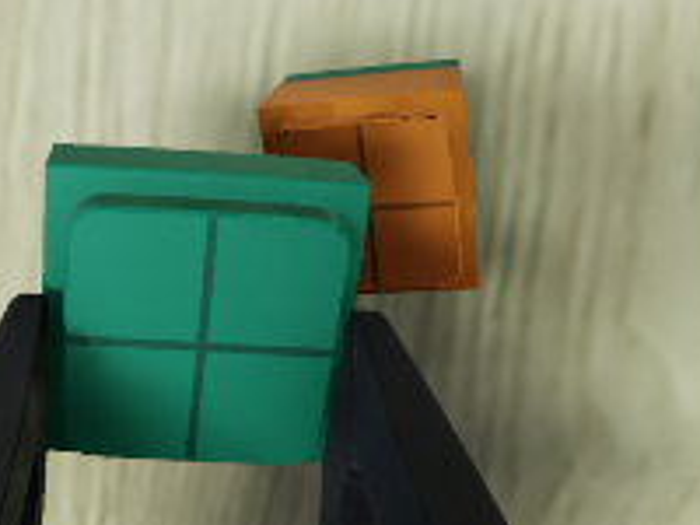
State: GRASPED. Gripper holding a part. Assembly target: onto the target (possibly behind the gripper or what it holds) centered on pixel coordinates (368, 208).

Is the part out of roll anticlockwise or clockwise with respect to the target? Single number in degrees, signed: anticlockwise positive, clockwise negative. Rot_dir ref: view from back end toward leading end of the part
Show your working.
Across its leading end, its midline runs from (49, 283) to (332, 299)
Matched to the target, that would run from (53, 317) to (333, 265)
So it's rolled about 15° clockwise
=> -15
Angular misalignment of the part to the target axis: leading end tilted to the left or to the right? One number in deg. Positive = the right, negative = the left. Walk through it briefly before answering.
Leading end at (193, 291)
10 mm back along its center line: (199, 328)
If it were straight, that would be at (166, 331)
The difference has a component of 28.5 px to the right
At about 9.95 px/mm, that's 28.5 / 9.95 = 2.9 mm
Its back end leans asin(2.9 / 10) = 17° that way, so its leading end points to the left
=> -17
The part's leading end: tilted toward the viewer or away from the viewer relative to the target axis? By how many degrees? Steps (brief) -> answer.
Leading end at (193, 291)
10 mm back along its center line: (199, 328)
If it were straight, that would be at (166, 331)
The difference has a component of 14.0 px toward the viewer
At about 8.55 px/mm, that's 14.0 / 8.55 = 1.6 mm
Its back end leans asin(1.6 / 10) = 9° that way, so its leading end points away from the viewer
=> away, 9 deg
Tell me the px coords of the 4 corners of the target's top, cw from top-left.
(267, 129), (449, 113), (463, 288), (293, 295)
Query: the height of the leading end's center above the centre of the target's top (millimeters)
40.8 mm
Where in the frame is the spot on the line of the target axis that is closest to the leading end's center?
(334, 329)
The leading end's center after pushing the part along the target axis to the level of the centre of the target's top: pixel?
(265, 182)
